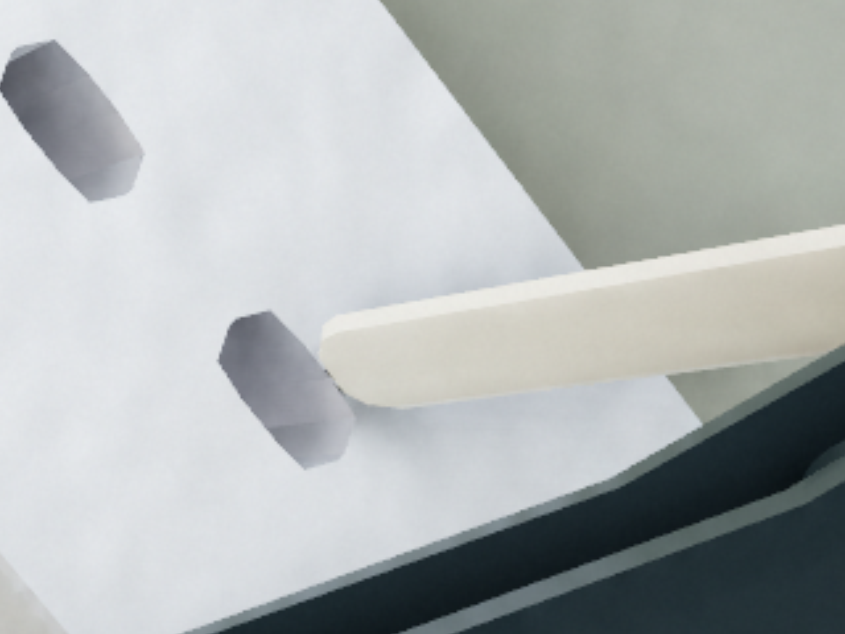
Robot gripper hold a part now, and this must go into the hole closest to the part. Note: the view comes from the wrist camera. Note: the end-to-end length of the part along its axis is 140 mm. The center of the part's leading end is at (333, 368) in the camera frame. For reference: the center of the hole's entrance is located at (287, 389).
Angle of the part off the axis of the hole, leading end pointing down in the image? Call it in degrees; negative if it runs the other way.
0

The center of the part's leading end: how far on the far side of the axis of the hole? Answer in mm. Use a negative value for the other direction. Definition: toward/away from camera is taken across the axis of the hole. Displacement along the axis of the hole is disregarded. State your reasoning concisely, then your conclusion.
Leading end at (333, 368), hole at (287, 389)
Gap along the axis ≈ 1.7 mm
Pushed straight in, it lands at (317, 370)
Its miss has a component of 32.5 px away from the camera
Scale that way ≈ 17.62 px/mm
Offset = 32.5 / 17.62 = 1.8 mm
So: +1.8

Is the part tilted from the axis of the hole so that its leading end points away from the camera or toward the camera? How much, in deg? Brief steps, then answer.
If it were straight, the part would be seen about 28° from end-on
It's seen about 39° from end-on
Its rear end leans 39 - 28 = 11° away from the camera, so its leading end points toward the camera
So: 11 degrees toward

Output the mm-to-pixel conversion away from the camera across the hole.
17.7

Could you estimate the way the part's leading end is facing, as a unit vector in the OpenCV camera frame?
[-0.61, 0.15, 0.77]
